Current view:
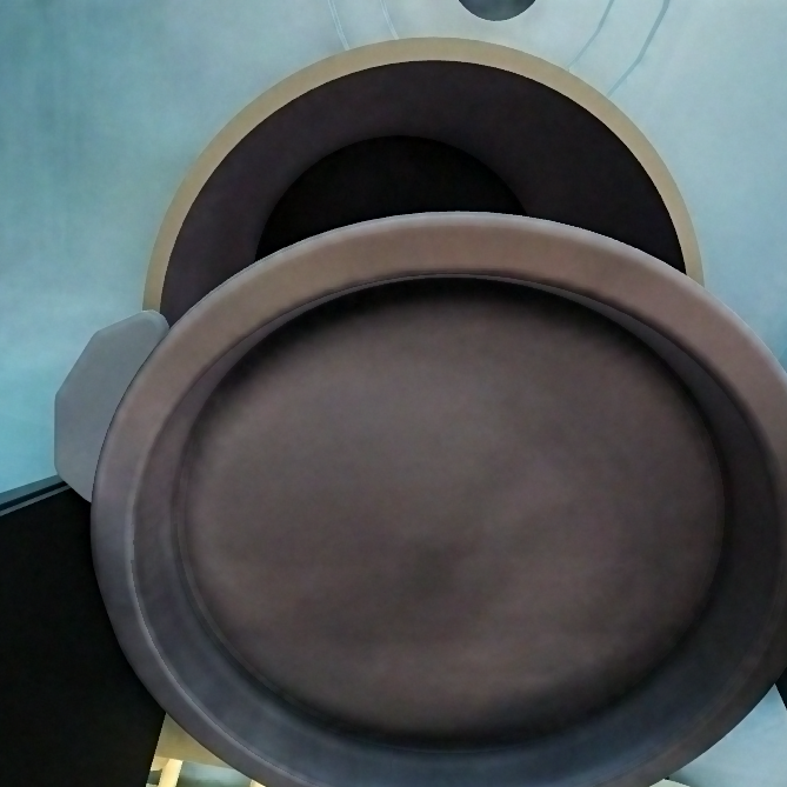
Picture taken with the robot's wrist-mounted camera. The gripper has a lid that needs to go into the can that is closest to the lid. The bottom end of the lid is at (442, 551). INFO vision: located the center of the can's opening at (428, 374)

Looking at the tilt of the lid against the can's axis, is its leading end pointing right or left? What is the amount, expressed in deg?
5° right
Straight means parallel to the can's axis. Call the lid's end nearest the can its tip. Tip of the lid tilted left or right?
Right
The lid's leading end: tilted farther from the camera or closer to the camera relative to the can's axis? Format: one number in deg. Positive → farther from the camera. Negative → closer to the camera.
+3
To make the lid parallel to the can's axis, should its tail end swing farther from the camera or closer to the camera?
farther
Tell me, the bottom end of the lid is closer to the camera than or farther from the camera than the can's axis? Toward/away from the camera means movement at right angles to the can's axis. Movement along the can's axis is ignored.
farther
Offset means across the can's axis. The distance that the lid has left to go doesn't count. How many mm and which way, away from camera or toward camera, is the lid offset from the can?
16 mm away from the camera.
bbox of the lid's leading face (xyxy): [172, 267, 727, 744]
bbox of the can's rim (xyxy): [161, 61, 689, 584]
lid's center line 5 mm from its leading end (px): (444, 580)
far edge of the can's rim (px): (481, 577)
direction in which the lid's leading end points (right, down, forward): [0.05, -0.39, 0.92]
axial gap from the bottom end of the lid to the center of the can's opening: 11 mm
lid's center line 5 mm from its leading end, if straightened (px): (449, 581)
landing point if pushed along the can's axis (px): (430, 499)
